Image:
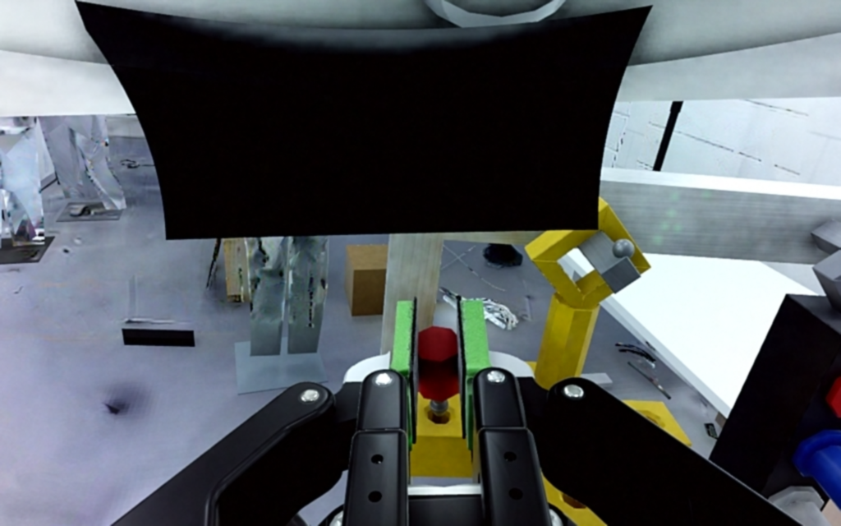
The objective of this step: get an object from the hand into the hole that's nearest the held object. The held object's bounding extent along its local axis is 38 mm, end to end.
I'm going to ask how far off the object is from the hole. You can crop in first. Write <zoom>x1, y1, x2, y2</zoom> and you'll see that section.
<zoom>380, 340, 490, 450</zoom>
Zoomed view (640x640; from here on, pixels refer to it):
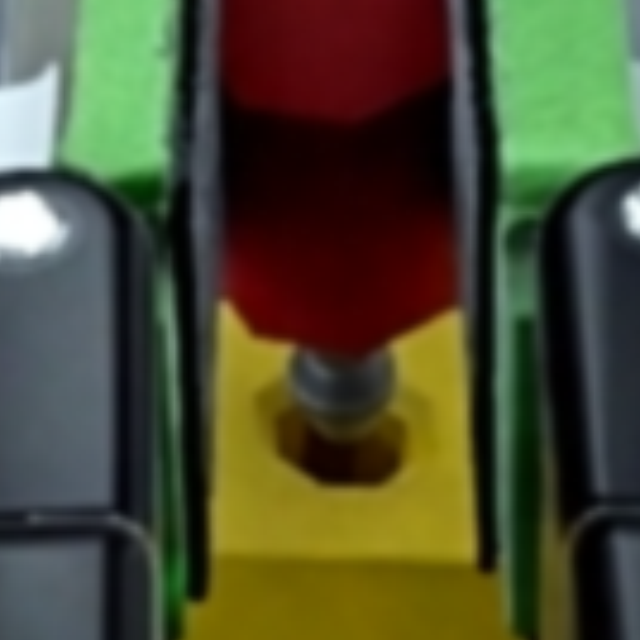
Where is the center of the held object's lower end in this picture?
(344, 420)
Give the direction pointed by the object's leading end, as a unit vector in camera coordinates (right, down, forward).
[0.05, 0.79, 0.61]
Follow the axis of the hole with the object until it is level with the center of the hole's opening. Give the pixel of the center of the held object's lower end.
(341, 443)
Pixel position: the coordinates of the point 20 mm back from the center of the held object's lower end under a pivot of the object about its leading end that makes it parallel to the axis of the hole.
(380, 171)
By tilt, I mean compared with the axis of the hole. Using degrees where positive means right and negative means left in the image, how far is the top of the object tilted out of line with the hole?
-6°
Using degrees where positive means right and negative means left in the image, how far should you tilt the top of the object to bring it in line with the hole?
6°
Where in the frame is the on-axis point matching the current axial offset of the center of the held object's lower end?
(349, 399)
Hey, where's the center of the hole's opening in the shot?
(345, 422)
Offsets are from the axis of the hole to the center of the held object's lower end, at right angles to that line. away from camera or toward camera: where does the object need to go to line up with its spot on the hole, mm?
away from camera, 2.1 mm
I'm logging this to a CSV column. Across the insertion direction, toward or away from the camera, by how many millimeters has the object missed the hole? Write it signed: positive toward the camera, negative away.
2.1
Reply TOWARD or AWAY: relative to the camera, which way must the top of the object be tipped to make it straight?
AWAY
